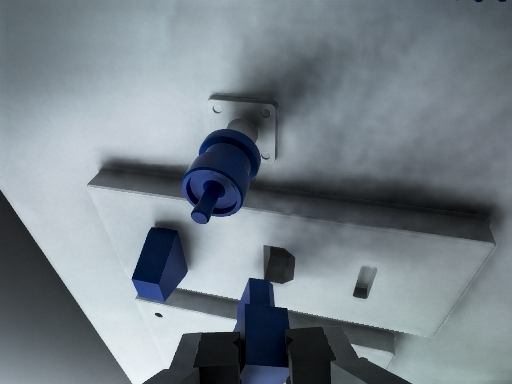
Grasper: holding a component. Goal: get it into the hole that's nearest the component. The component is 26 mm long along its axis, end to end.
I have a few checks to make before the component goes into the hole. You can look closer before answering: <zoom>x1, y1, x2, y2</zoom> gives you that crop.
<zoom>130, 154, 360, 384</zoom>
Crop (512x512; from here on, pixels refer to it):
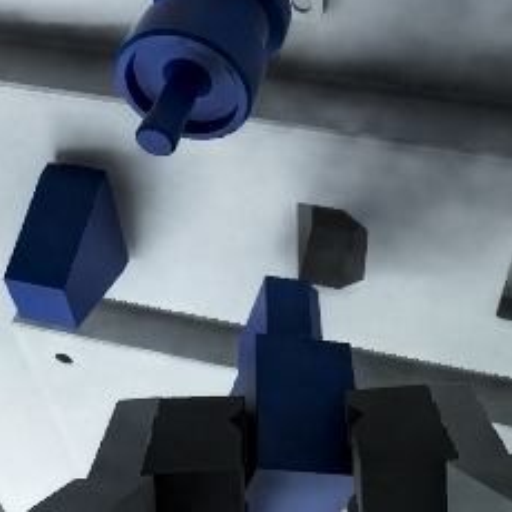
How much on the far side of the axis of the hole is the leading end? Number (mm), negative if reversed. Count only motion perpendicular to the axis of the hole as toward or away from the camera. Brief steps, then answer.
Leading end at (278, 313), hole at (328, 249)
Gap along the axis ≈ 9.1 mm
Pushed straight in, it lands at (292, 262)
Its miss has a component of 21.6 px to the far side
Scale that way ≈ 4.03 px/mm
Offset = 21.6 / 4.03 = 5.4 mm
Final answer: 5.4
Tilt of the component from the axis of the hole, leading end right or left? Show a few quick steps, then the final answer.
Leading end at (278, 313)
20 mm back along its center line: (285, 458)
If it were straight, that would be at (241, 455)
The difference has a component of 42.8 px right
At about 8.29 px/mm, that's 42.8 / 8.29 = 5.2 mm
Its tail end leans asin(5.2 / 20) = 15° that way, so its leading end points left
Final answer: Left
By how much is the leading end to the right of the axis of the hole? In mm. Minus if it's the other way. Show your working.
Leading end at (278, 313), hole at (328, 249)
Gap along the axis ≈ 9.1 mm
Pushed straight in, it lands at (292, 262)
Its miss has a component of 32.5 px left
Scale that way ≈ 6.76 px/mm
Offset = 32.5 / 6.76 = 4.8 mm
Final answer: -4.8
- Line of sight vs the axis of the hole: 53°
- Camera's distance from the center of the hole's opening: 10.9 cm
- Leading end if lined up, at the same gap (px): (317, 302)
